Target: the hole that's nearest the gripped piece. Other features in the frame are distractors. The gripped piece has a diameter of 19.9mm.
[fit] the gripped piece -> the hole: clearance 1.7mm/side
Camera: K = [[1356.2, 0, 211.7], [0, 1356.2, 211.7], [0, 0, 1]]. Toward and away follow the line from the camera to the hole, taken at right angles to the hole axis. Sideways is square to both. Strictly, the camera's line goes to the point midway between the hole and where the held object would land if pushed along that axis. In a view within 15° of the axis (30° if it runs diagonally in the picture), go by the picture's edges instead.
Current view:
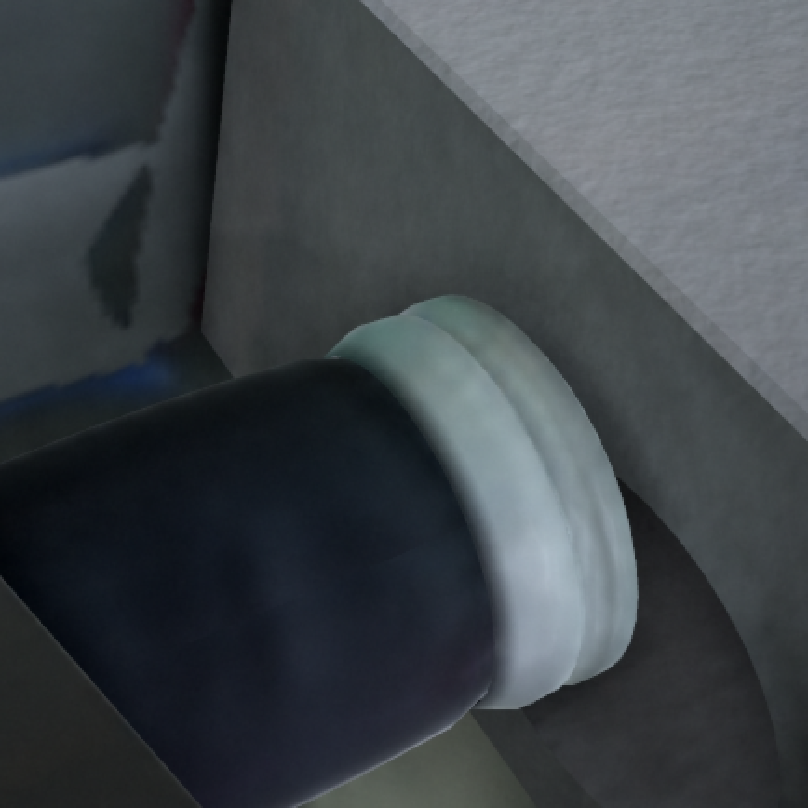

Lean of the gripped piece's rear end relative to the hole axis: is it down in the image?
No
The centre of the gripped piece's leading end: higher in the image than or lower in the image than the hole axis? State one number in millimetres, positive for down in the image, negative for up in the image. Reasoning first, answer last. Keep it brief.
Leading end at (516, 477), hole at (595, 642)
Gap along the axis ≈ 1.4 mm
Pushed straight in, it lands at (536, 467)
Its miss has a component of 182.1 px up in the image
Scale that way ≈ 20.51 px/mm
Offset = 182.1 / 20.51 = 8.9 mm
=> -8.9
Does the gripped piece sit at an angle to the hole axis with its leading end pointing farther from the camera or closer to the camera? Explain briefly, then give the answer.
If it were straight, the gripped piece would be seen about 60° from end-on
It's seen about 63° from end-on
Its rear end leans 63 - 60 = 3° farther from the camera, so its leading end points closer to the camera
=> Closer
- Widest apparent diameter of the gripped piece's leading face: 407 px
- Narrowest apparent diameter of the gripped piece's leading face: 179 px
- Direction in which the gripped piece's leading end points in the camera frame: [0.91, -0.28, 0.32]
